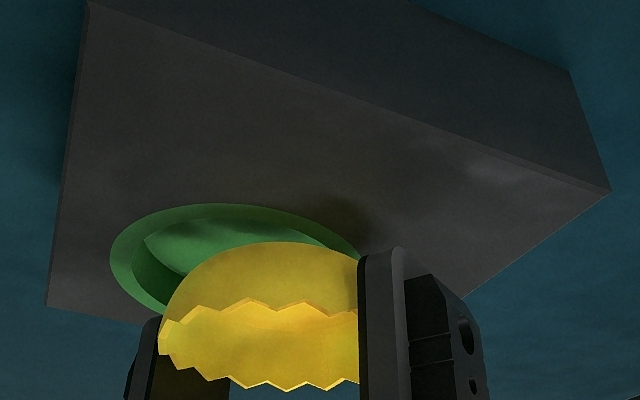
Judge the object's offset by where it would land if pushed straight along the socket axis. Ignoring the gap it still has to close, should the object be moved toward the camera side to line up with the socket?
No
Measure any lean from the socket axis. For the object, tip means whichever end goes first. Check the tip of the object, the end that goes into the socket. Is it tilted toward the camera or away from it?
Toward the camera
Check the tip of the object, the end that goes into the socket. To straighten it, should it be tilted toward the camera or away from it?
Away from it
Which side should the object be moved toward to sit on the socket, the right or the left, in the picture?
left
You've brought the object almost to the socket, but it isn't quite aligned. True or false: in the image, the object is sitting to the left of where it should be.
False
